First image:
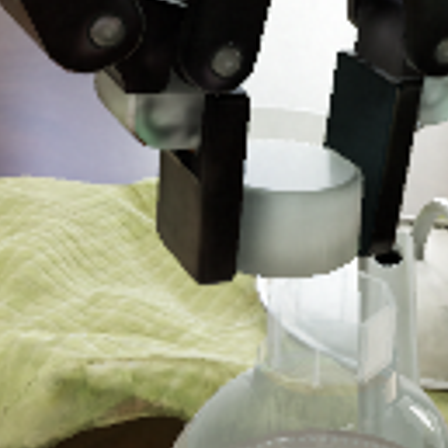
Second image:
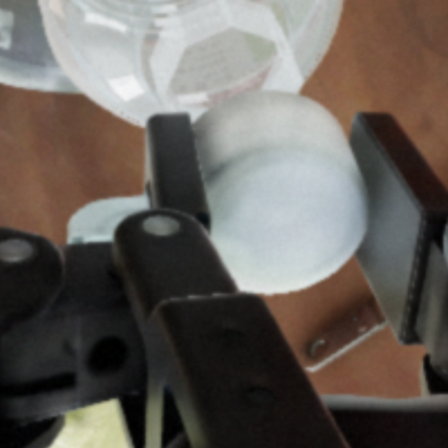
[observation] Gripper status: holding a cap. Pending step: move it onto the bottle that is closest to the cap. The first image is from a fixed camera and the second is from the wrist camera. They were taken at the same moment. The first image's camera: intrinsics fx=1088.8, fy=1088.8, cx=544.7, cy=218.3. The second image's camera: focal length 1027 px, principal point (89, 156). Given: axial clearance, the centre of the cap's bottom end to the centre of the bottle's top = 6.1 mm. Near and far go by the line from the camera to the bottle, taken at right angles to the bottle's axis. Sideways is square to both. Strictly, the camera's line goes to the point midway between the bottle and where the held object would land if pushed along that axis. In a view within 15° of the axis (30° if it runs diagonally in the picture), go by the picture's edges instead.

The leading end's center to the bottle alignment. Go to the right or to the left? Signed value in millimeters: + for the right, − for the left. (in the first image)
+10
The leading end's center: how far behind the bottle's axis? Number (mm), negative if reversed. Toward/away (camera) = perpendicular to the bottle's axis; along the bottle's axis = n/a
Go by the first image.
+8
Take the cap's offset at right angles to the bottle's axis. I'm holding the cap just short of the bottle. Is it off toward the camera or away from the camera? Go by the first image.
It's off away from the camera.
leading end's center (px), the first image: (279, 245)
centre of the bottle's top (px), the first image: (332, 295)
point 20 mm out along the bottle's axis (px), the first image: (338, 201)
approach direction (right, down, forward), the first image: [-0.14, 0.90, 0.42]
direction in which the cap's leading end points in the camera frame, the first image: [-0.15, 0.92, 0.37]
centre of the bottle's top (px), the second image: (230, 87)
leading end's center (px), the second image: (260, 167)
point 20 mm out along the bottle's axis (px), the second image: (252, 144)
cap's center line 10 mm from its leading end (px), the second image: (270, 200)
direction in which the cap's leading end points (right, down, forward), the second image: [-0.01, -0.52, 0.85]
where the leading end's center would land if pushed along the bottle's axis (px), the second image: (253, 149)
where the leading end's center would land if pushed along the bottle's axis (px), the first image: (278, 273)
